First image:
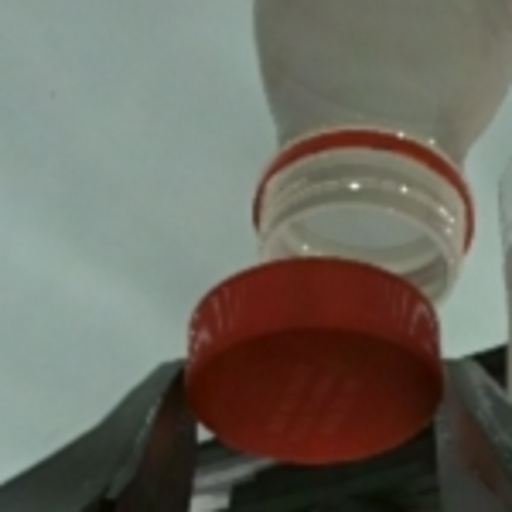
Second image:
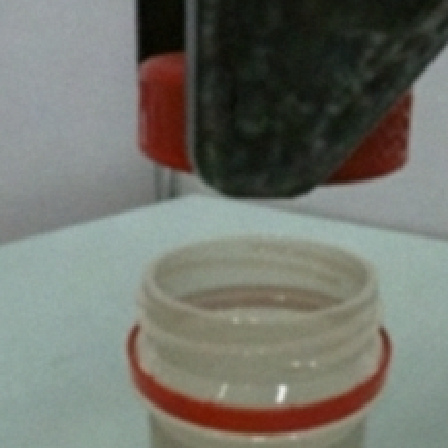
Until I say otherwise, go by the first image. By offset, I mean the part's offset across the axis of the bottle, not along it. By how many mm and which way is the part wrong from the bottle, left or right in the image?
5.7 mm left
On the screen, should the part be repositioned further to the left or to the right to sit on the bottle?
It should be repositioned further to the right.
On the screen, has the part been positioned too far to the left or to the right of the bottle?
It has been positioned too far to the left.
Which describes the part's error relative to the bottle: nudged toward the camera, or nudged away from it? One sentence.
It's nudged toward the camera.
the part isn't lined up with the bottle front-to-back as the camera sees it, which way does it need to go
back, away from the camera
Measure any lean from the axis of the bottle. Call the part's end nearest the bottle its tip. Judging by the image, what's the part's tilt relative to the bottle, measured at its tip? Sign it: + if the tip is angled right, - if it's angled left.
-7°
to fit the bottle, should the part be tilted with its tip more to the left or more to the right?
right
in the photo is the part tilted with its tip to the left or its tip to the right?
left
